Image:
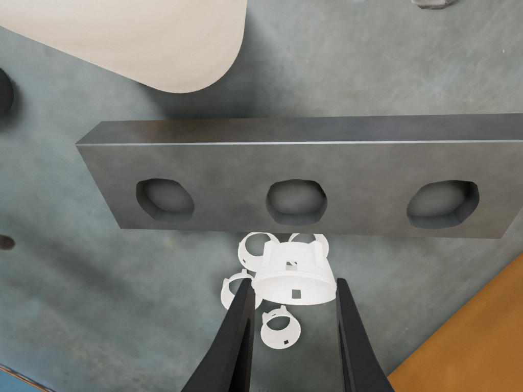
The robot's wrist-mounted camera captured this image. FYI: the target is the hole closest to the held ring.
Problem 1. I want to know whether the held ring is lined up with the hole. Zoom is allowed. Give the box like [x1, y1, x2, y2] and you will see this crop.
[210, 150, 370, 310]
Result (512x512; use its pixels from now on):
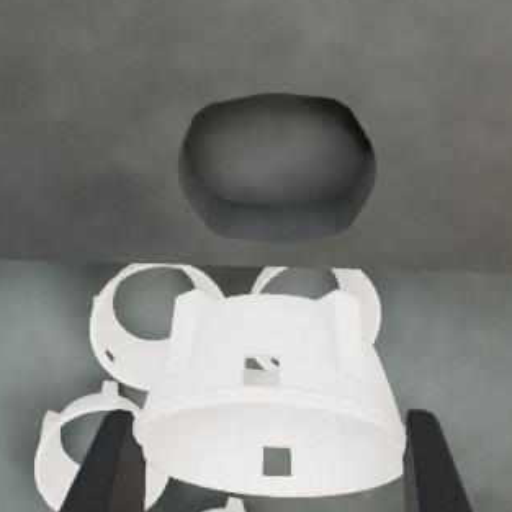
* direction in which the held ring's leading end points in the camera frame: [0.09, -0.80, 0.59]
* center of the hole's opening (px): [275, 172]
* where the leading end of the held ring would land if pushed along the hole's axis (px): [273, 173]
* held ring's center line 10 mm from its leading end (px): [270, 402]
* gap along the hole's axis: 37 mm
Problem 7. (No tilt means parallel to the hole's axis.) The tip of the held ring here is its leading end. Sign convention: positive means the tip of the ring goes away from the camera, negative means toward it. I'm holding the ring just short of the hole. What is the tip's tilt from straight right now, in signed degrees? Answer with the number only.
-14
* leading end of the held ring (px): [271, 337]
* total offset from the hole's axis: 0 mm
